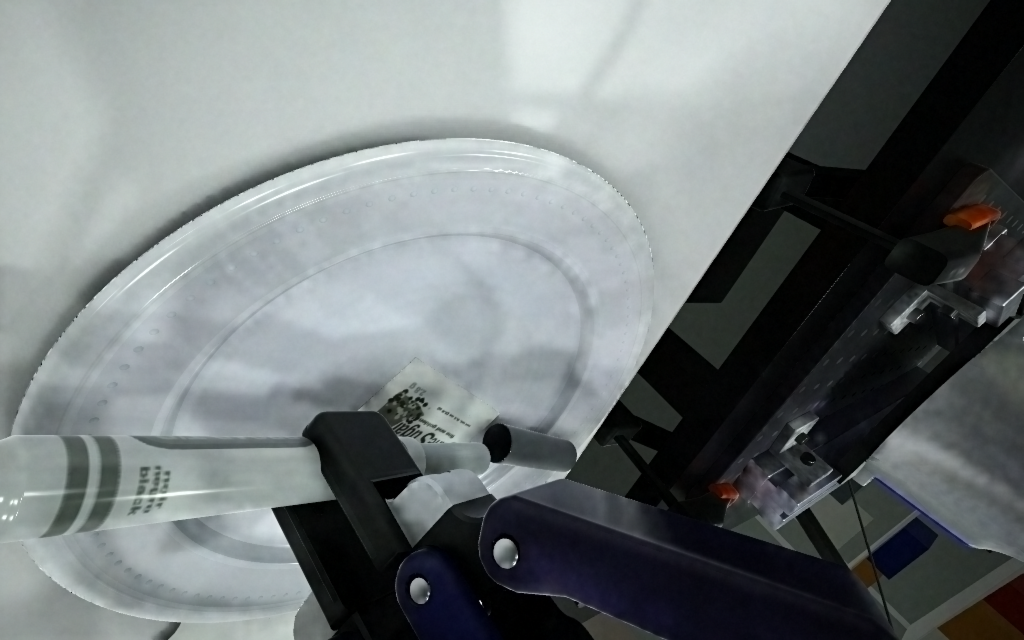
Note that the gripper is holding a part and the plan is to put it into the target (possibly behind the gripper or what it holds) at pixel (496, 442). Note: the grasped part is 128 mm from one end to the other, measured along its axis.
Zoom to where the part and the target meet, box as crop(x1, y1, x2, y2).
crop(340, 390, 540, 590)
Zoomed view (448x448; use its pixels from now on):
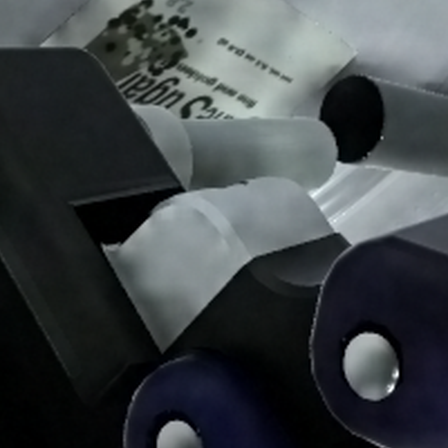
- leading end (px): [307, 153]
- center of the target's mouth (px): [351, 118]
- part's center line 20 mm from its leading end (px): [227, 158]
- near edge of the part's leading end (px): [337, 158]
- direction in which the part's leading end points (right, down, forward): [0.49, 0.21, 0.85]
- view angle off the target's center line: 41°
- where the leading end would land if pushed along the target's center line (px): [356, 161]
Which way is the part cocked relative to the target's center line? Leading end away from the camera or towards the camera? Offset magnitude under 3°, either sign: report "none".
away
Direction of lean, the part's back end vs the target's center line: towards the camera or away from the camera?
towards
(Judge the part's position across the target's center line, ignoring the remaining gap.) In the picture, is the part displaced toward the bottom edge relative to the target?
Yes
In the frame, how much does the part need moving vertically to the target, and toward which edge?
6.5 mm, toward the top edge
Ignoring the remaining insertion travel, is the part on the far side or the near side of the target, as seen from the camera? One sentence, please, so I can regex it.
It is on the near side.
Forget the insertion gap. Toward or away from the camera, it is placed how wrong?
Too much toward the camera
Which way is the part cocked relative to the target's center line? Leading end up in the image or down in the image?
up
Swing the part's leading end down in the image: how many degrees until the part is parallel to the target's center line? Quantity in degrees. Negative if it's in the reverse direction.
6
